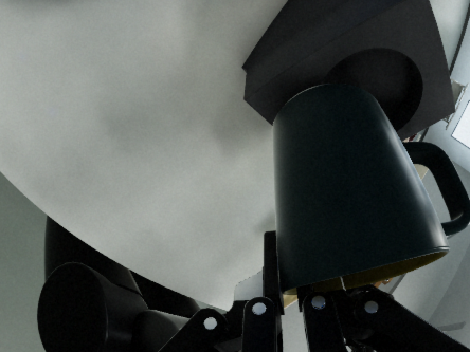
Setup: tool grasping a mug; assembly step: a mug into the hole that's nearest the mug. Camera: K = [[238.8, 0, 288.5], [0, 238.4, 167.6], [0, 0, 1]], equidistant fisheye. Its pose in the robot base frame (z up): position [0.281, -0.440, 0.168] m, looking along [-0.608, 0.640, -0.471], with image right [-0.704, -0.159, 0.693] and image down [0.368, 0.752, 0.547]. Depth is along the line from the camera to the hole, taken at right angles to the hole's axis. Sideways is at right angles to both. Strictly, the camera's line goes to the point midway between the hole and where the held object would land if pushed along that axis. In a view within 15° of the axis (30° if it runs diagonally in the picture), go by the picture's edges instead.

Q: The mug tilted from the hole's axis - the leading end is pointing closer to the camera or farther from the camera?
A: Closer
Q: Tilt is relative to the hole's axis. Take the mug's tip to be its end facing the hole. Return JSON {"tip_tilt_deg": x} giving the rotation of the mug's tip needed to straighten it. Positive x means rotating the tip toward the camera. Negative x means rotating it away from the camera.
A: {"tip_tilt_deg": -5}
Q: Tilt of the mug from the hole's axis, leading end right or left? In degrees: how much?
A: Right, 2 degrees
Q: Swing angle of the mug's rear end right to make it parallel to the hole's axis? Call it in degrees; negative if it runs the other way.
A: +2
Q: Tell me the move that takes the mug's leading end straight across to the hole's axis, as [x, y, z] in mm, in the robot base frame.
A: [-20.9, -20.2, 19.7]
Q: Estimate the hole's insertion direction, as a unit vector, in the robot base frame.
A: [-0.60, -0.14, -0.79]
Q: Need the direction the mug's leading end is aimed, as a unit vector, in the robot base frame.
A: [-0.56, -0.23, -0.79]
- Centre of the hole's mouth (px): [372, 102]
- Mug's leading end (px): [326, 124]
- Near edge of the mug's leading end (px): [303, 89]
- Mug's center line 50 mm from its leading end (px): [345, 188]
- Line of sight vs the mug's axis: 47 degrees
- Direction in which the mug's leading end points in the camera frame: [-0.11, -0.82, 0.57]
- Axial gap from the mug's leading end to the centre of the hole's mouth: 4.5 mm
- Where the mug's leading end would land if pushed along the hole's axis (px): [325, 120]
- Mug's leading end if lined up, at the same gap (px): [374, 106]
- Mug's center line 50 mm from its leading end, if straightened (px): [345, 184]
